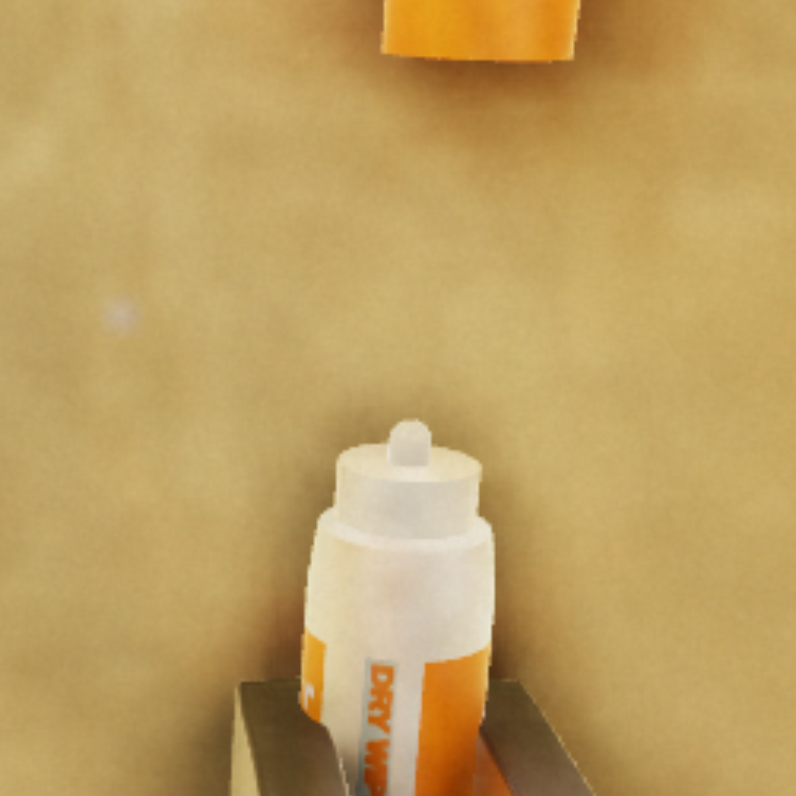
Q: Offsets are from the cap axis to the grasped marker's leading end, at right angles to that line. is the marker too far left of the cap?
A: yes

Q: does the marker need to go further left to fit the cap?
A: no

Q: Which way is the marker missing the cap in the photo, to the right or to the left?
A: It's missing it to the left.
